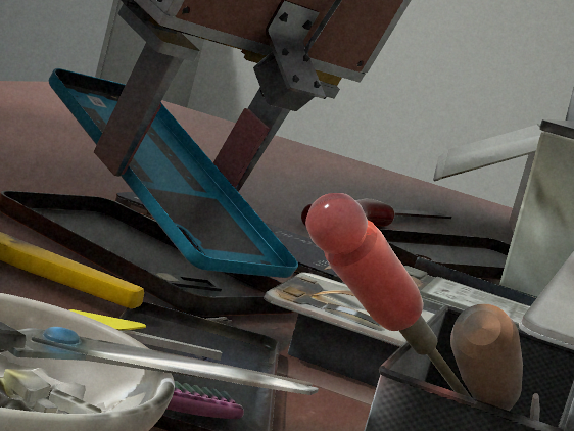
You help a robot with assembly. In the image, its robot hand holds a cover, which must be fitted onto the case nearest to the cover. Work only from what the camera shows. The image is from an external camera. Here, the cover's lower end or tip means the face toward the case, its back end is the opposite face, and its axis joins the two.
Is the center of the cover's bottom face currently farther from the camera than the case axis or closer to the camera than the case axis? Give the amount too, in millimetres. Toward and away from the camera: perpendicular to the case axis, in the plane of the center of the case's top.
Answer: Unclear from this view: somewhere between 7.0 mm farther and 17.0 mm farther. I'd look again from closer, or from another side.
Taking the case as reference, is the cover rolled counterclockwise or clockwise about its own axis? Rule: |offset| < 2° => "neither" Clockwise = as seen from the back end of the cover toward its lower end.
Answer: neither
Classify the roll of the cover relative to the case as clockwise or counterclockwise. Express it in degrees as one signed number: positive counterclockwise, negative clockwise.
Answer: -1
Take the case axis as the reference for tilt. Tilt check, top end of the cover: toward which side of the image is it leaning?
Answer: Right
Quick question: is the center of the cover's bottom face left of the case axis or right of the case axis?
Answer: Right
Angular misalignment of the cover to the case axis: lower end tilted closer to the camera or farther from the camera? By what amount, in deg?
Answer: 13° farther
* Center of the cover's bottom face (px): (165, 177)
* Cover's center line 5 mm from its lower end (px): (170, 170)
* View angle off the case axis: 77°
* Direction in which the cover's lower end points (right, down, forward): [-0.54, 0.78, 0.33]
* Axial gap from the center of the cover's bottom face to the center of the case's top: 33.8 mm
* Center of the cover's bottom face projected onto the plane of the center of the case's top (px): (150, 236)
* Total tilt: 21°
